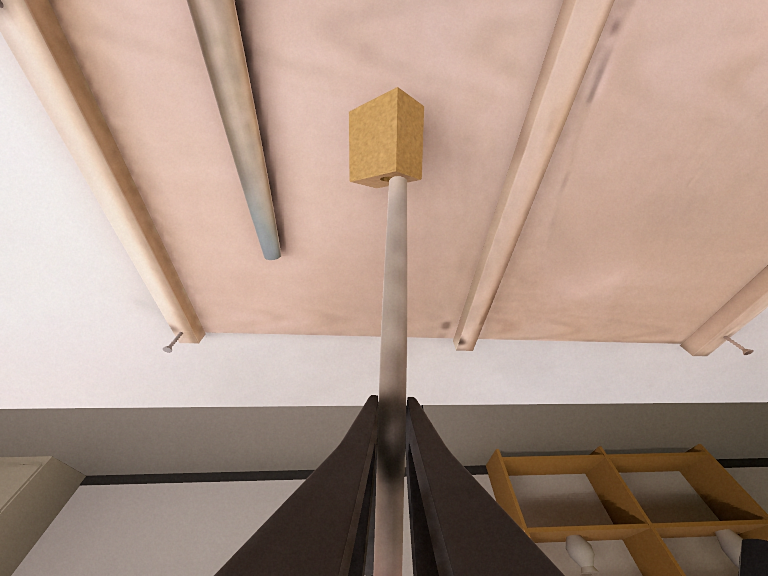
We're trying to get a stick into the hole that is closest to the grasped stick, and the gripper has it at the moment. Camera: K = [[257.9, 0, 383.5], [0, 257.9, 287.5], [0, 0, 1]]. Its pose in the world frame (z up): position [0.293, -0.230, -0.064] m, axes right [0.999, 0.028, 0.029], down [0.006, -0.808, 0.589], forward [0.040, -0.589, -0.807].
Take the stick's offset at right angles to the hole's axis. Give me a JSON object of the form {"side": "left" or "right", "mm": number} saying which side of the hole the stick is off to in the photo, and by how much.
{"side": "right", "mm": 3.7}

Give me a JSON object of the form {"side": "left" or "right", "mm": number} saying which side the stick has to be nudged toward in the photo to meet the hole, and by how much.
{"side": "left", "mm": 3.7}

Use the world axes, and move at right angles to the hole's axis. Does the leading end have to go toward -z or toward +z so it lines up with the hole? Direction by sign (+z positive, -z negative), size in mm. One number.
-7.9

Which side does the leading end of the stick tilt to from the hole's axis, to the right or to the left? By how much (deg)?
right, 1°

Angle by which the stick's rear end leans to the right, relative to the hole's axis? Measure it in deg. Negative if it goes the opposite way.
-1

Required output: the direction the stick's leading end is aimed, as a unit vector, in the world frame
[0.03, 0.71, -0.71]

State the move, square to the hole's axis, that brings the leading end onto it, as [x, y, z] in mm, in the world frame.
[-3.1, -4.0, -7.9]

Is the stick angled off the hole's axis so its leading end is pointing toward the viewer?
no

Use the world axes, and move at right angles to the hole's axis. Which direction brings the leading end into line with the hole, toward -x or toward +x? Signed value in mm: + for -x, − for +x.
3.1

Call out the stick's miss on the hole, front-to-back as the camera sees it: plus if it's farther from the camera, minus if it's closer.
-8.6 mm

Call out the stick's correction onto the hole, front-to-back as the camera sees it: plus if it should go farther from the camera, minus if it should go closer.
+8.6 mm

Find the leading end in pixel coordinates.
(398, 181)

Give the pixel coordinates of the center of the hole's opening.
(390, 179)

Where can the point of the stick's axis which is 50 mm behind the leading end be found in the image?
(395, 293)

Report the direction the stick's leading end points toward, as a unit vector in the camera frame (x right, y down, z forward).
[0.03, -0.99, 0.16]

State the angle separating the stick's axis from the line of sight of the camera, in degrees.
59°

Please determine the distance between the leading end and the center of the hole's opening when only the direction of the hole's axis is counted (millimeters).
3.0 mm

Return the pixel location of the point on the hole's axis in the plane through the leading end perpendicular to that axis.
(390, 185)

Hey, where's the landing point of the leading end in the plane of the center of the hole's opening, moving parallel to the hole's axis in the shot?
(398, 174)

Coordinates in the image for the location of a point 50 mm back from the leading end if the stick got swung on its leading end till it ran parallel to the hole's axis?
(395, 292)
